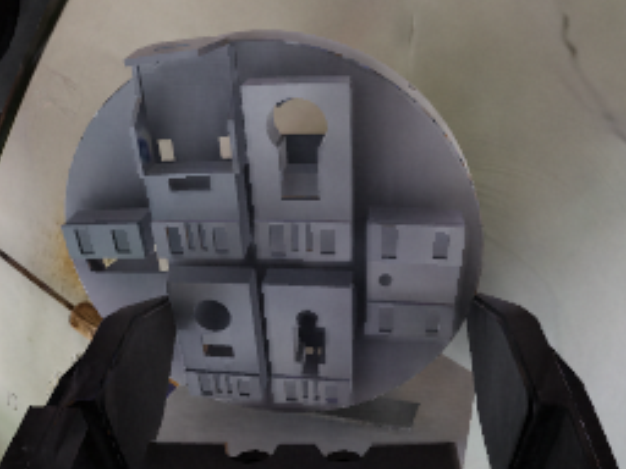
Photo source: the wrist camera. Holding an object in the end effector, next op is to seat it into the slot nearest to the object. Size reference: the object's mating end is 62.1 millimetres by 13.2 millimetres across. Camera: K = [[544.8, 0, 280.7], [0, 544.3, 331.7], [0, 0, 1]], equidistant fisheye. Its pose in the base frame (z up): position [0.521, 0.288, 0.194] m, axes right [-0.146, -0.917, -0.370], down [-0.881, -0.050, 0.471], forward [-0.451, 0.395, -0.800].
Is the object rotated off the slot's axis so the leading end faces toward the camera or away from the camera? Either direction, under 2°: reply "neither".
away

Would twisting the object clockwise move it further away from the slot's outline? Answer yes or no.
No

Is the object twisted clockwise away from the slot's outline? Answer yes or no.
No

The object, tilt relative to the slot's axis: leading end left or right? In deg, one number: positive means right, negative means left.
-1

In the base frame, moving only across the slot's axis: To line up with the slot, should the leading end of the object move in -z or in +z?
-z

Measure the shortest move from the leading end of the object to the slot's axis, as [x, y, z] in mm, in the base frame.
[-0.6, -10.0, -2.5]

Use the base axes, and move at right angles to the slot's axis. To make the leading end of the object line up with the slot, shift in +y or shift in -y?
-y

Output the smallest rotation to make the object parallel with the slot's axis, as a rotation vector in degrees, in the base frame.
[1, 9, 4]
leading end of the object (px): (281, 398)
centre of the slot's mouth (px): (314, 402)
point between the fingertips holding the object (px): (320, 298)
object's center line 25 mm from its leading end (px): (274, 335)
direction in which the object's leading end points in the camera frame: [0.07, 0.79, 0.62]
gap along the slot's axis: 1 mm
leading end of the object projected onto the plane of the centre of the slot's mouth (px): (281, 401)
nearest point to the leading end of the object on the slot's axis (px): (314, 398)
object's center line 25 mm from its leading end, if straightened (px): (273, 327)
